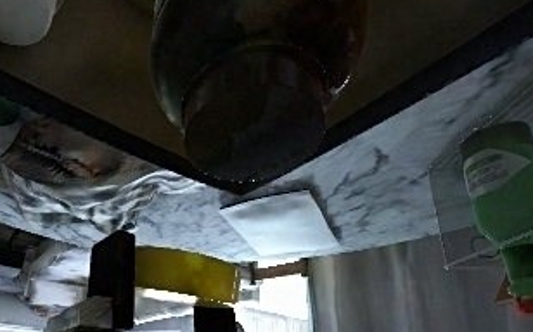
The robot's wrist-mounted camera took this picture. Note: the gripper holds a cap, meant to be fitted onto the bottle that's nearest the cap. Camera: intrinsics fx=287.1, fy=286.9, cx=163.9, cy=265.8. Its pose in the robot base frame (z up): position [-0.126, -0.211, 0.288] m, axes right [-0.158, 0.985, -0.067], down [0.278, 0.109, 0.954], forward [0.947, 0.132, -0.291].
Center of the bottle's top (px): [250, 144]
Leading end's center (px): [176, 264]
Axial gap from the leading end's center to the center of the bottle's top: 3.88 cm
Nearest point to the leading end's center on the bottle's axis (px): [252, 240]
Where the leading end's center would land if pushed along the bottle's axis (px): [180, 188]
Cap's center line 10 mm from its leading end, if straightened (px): [174, 286]
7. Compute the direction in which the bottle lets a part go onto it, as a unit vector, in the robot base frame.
[0.00, 0.00, -1.00]
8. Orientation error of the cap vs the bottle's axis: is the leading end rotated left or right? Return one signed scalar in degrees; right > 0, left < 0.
7
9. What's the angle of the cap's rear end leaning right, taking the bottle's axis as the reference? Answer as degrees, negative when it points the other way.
-7
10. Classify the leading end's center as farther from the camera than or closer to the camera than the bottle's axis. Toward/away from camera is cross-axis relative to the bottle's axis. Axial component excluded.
Farther
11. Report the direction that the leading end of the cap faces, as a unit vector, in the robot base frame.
[-0.12, 0.09, -0.99]
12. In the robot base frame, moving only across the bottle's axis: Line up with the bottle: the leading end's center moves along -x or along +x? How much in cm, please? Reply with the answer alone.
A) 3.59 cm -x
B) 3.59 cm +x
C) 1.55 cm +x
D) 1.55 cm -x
A
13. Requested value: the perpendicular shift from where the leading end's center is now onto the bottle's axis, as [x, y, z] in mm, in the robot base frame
[-35.9, 19.1, 0.0]
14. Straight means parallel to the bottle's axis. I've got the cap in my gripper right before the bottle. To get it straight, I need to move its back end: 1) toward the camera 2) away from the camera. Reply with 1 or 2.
1
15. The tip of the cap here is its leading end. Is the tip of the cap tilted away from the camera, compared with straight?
No
